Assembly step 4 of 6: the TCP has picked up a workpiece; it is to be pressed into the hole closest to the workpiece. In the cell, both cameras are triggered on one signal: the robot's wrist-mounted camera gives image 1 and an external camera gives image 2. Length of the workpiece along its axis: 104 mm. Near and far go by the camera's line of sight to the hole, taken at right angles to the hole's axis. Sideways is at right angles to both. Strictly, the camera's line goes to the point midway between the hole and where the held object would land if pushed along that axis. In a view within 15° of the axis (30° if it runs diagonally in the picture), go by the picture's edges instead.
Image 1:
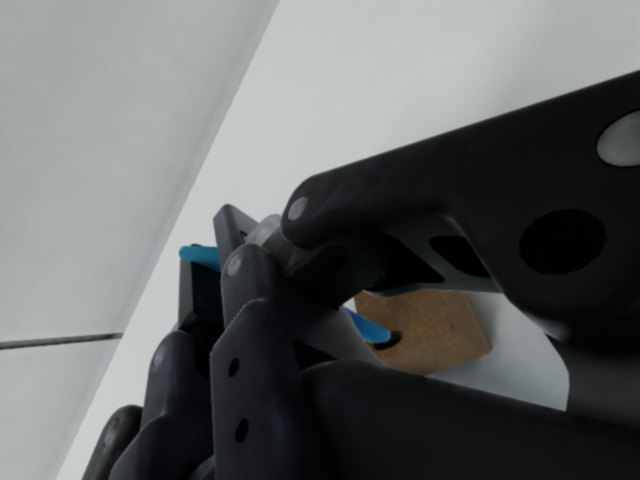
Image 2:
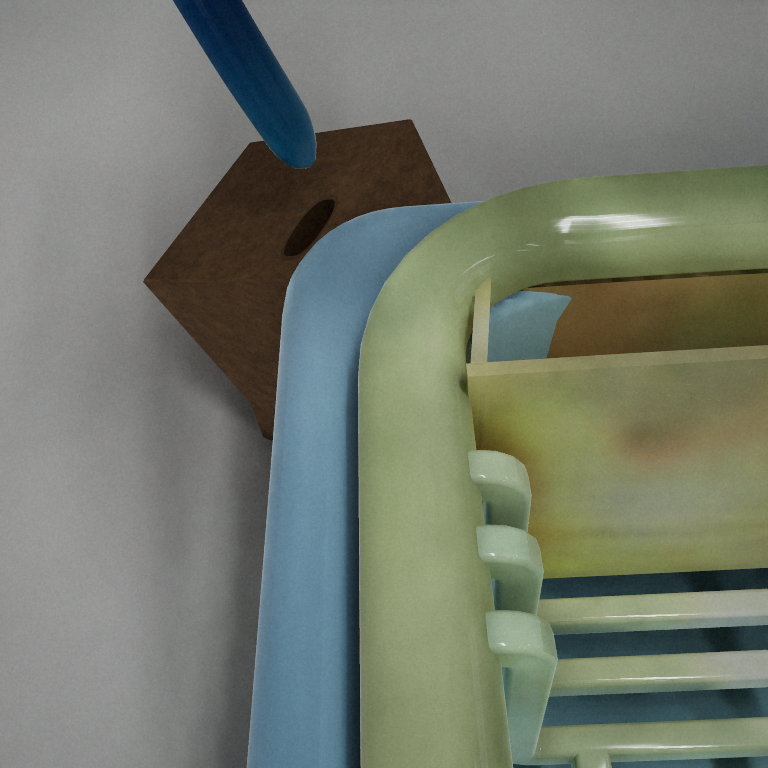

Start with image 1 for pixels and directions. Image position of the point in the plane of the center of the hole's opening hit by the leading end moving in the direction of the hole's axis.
[397, 345]
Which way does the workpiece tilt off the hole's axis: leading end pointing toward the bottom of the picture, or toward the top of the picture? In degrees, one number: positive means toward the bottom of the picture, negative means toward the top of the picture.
0
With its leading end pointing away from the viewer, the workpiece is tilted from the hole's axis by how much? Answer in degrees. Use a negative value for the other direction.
0
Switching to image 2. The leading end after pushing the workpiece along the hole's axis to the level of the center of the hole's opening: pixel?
[337, 209]
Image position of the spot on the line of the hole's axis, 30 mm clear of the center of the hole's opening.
[223, 93]
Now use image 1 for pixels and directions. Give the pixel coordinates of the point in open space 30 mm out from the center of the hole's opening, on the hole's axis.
[352, 323]
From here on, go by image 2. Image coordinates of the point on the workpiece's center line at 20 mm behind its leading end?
[250, 67]
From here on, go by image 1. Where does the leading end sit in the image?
[386, 339]
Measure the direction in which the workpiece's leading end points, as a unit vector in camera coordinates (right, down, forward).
[0.64, 0.43, 0.64]
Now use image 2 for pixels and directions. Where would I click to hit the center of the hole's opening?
[309, 227]
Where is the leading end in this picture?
[309, 163]
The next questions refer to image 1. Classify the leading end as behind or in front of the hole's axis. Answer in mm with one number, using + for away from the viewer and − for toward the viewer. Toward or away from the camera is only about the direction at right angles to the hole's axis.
-6.5
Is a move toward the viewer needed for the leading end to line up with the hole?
no
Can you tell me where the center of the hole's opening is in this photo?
[387, 340]
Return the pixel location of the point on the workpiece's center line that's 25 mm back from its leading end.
[354, 324]
